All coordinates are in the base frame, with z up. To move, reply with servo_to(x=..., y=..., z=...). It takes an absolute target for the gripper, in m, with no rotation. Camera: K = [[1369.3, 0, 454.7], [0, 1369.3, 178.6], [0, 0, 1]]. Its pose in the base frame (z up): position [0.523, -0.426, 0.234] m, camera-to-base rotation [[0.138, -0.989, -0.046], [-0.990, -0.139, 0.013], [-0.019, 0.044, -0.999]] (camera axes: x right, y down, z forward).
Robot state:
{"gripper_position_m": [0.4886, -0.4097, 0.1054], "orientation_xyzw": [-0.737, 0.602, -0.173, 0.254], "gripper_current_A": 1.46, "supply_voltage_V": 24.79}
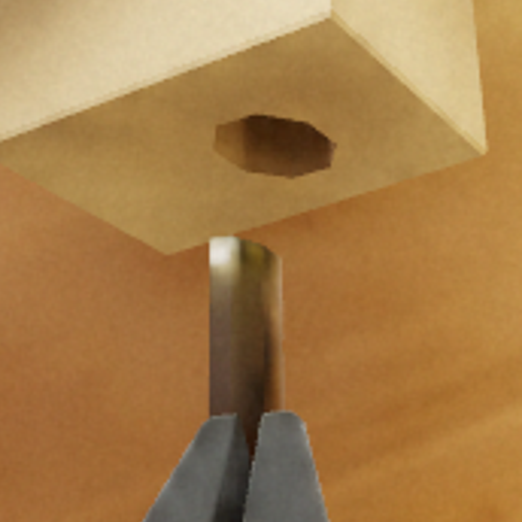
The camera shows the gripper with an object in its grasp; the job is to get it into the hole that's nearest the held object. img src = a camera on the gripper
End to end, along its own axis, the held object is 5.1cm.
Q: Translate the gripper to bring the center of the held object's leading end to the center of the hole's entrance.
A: servo_to(x=0.4996, y=-0.4104, z=0.0990)
